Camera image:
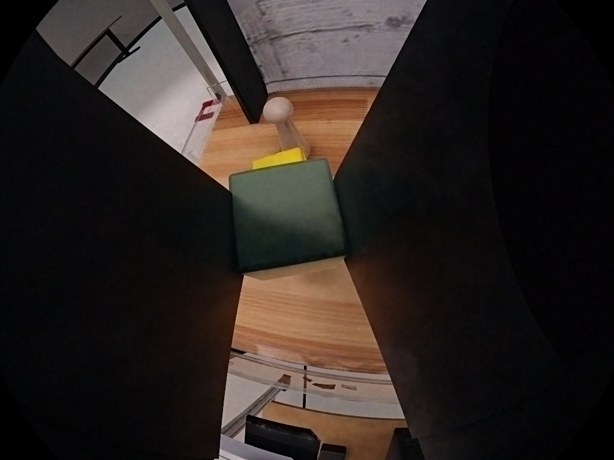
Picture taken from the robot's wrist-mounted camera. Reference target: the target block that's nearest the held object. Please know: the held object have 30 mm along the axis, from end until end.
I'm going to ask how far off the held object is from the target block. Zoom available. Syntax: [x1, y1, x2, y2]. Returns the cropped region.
[100, 80, 430, 410]
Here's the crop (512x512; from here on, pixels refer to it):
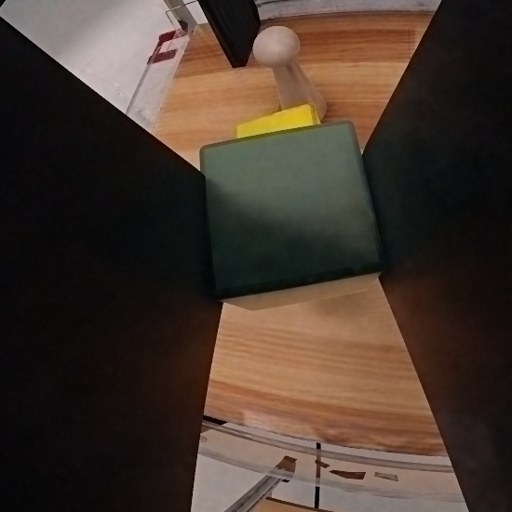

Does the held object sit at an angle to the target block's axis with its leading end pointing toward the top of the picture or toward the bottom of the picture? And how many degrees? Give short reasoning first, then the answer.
Leading end at (298, 243)
20 mm back along its center line: (291, 218)
If it were straight, that would be at (271, 217)
The difference has a component of 2.5 px toward the bottom of the picture
At about 4.88 px/mm, that's 2.5 / 4.88 = 0.5 mm
Its top leans asin(0.5 / 20) = 1° that way, so its leading end points toward the top of the picture
So: Up, 1°

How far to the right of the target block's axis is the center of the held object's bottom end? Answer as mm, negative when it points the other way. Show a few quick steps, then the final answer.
Leading end at (298, 243), target block at (281, 187)
Gap along the axis ≈ 14.2 mm
Pushed straight on, it lands at (312, 256)
Its miss has a component of 32.6 px to the right
Scale that way ≈ 3.28 px/mm
Offset = 32.6 / 3.28 = 9.9 mm
So: 9.9

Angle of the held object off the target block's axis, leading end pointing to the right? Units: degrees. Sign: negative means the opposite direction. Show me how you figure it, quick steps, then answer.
Leading end at (298, 243)
20 mm back along its center line: (291, 218)
If it were straight, that would be at (271, 217)
The difference has a component of 19.4 px to the right
At about 4.93 px/mm, that's 19.4 / 4.93 = 3.9 mm
Its top leans asin(3.9 / 20) = 11° that way, so its leading end points to the left
So: -11

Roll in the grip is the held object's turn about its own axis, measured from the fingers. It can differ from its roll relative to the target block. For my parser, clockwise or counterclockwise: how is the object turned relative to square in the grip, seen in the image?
counterclockwise

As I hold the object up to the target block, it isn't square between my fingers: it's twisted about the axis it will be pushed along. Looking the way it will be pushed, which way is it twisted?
Counterclockwise

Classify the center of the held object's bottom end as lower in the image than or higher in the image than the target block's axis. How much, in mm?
Lower, 22.1 mm

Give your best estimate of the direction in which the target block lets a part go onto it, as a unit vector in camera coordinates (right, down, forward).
[0.21, 0.29, 0.94]

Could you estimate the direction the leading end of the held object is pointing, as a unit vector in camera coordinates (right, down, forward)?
[0.01, 0.27, 0.96]
